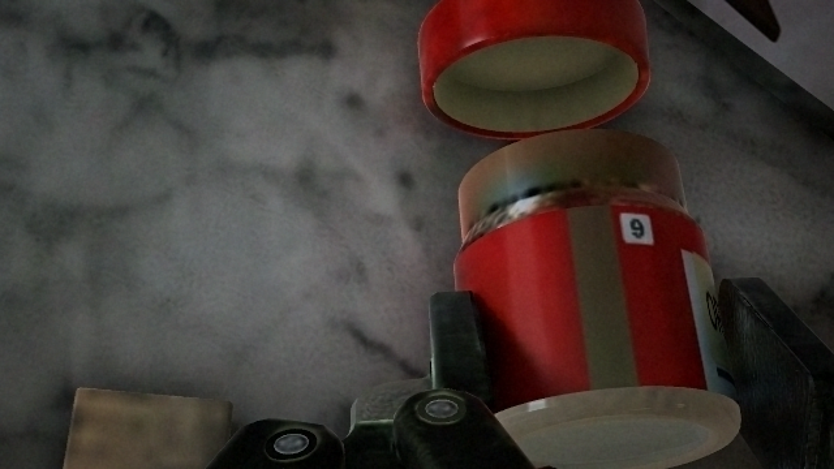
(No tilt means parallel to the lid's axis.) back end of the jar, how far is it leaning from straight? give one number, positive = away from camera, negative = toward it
-6°
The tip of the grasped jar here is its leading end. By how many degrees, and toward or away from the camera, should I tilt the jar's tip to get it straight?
6 degrees, toward the camera.
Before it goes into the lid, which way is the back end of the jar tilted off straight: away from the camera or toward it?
The back end is tilted 6° toward the camera.
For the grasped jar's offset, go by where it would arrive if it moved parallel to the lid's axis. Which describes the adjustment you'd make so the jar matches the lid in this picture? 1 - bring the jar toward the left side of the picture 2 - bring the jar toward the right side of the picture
1
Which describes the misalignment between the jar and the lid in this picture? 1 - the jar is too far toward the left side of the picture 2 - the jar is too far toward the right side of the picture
2
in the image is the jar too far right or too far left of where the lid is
too far right
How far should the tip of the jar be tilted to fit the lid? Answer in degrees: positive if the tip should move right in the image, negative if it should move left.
+2°
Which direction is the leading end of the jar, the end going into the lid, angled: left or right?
left
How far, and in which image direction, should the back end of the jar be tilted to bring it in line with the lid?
2° to the left
